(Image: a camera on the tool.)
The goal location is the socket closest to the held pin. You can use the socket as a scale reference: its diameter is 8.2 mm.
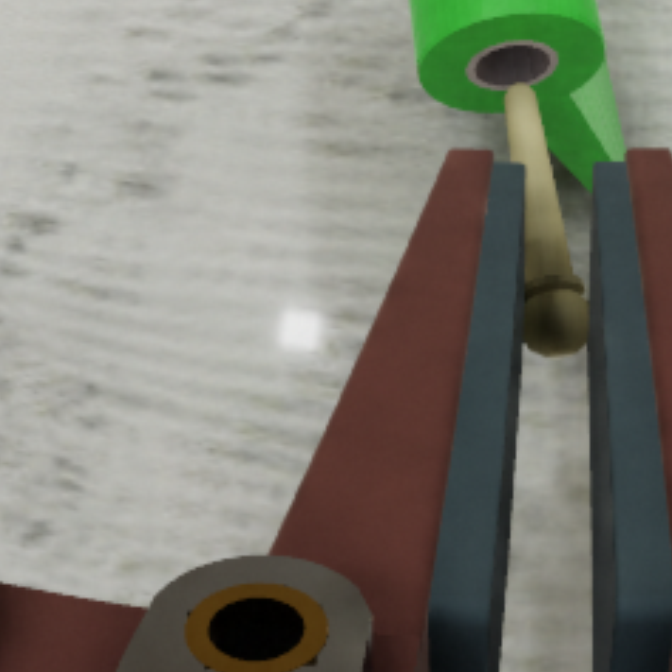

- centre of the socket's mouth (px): (512, 66)
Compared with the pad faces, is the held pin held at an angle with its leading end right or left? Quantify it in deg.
left, 10°
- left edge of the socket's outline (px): (474, 72)
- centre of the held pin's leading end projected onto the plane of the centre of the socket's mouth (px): (516, 75)
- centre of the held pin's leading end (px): (518, 89)
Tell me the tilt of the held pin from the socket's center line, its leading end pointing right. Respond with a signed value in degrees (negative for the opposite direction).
0
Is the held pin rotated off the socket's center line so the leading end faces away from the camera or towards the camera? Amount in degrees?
0°
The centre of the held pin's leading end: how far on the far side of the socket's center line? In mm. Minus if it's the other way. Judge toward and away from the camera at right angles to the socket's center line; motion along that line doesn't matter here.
2.1
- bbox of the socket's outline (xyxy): [474, 45, 549, 85]
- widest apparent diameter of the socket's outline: 76 px
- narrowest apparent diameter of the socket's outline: 40 px
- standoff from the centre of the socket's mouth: 1.7 mm
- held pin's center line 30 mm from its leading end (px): (561, 353)
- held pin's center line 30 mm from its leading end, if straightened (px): (561, 354)
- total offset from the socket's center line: 2.1 mm
